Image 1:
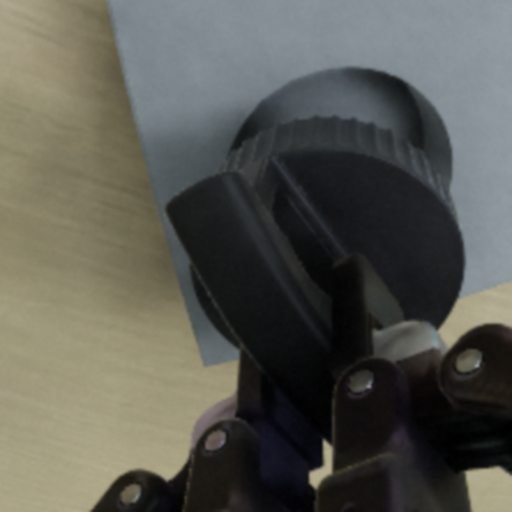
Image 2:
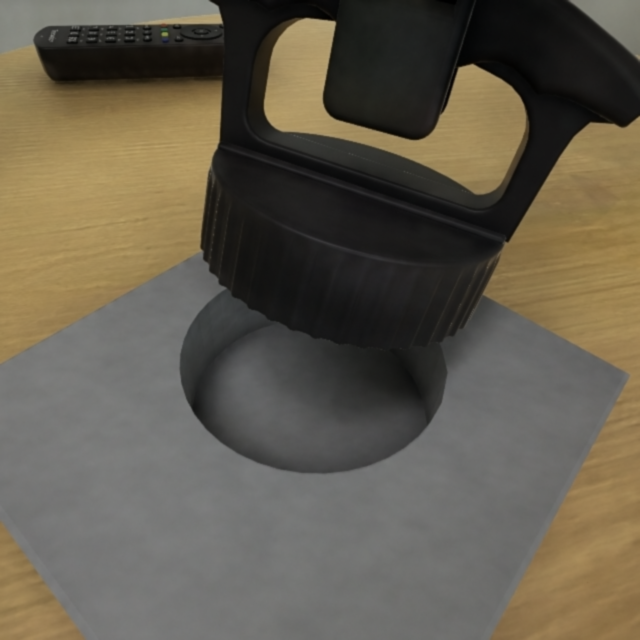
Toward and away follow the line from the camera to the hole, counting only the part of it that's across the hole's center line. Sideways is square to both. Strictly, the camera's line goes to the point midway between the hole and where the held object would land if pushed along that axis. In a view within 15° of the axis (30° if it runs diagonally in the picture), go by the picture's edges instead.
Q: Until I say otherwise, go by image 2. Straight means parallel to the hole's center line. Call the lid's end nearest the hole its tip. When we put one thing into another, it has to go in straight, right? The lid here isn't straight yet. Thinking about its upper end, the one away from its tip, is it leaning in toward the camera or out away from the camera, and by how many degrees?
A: Out away from the camera, 11 degrees.

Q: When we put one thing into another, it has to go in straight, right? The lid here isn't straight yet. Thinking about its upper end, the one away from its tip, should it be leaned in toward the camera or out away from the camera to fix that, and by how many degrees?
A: In toward the camera, 11 degrees.

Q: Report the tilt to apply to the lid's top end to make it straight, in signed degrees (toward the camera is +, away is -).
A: +11°

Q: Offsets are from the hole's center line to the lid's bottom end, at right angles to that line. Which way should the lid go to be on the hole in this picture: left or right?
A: left

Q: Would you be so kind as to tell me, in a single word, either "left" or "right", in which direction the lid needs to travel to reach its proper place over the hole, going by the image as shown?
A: left

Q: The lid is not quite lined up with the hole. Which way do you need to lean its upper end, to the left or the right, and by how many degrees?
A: To the left, 9°

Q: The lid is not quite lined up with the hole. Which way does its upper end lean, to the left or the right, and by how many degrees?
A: To the right, 9°

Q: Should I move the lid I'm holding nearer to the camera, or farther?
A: I should move it nearer.
